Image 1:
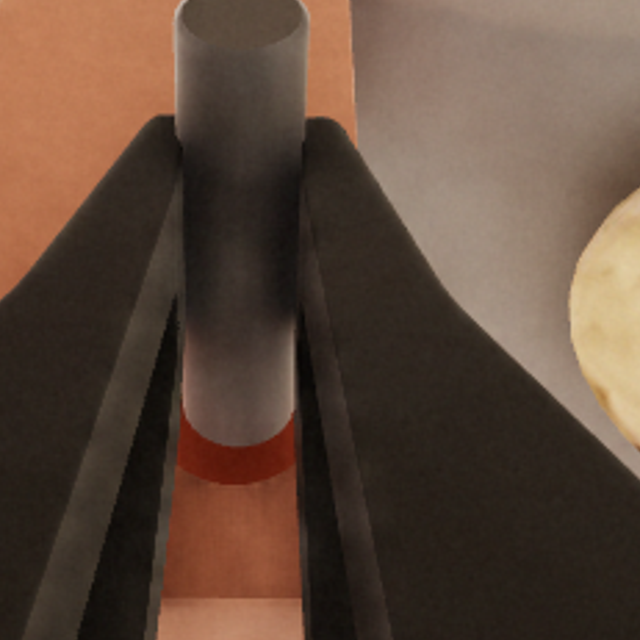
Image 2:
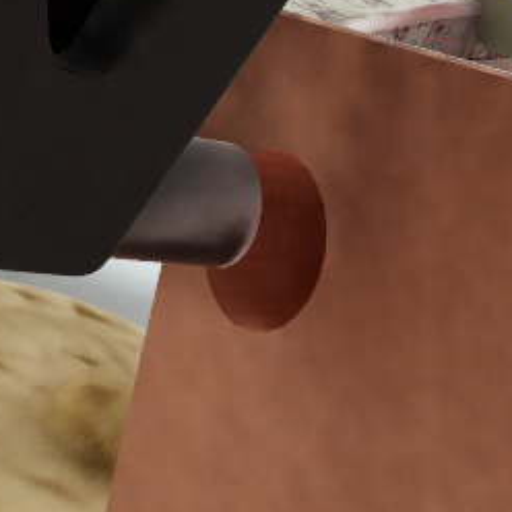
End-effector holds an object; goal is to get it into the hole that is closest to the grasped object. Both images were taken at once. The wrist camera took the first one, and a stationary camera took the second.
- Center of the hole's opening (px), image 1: (236,413)
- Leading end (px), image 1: (238,410)
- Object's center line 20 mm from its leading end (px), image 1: (240,251)
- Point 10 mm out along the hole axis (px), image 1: (235,342)
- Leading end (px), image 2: (235,207)
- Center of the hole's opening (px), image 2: (263,241)
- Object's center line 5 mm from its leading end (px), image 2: (186,201)
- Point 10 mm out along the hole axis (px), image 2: (169,228)
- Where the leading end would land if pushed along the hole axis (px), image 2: (267,212)
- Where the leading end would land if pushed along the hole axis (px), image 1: (239,435)
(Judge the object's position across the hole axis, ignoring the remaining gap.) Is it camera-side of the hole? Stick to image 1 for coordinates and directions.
Yes.
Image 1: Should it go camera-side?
No.
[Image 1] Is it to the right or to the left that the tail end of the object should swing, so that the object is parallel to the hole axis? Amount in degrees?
Left, 1°
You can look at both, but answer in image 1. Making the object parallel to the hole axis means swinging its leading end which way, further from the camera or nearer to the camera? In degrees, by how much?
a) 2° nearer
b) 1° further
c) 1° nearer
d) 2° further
d
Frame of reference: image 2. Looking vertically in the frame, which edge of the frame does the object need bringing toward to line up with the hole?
The bottom edge
